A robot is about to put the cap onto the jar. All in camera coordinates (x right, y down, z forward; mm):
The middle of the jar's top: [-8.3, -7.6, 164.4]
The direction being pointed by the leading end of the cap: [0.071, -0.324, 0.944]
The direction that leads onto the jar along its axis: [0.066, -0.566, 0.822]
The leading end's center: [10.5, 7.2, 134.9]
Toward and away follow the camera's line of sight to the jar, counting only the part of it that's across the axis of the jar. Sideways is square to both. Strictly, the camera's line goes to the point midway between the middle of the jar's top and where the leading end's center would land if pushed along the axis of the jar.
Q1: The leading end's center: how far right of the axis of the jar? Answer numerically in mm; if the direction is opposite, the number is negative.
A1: 20.5

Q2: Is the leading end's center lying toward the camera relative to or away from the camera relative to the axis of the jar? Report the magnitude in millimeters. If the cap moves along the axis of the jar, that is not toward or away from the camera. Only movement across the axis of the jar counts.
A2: 6.3 mm toward

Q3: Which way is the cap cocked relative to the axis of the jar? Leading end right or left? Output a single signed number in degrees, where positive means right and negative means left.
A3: 2

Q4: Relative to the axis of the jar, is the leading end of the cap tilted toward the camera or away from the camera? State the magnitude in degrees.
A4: 16° away
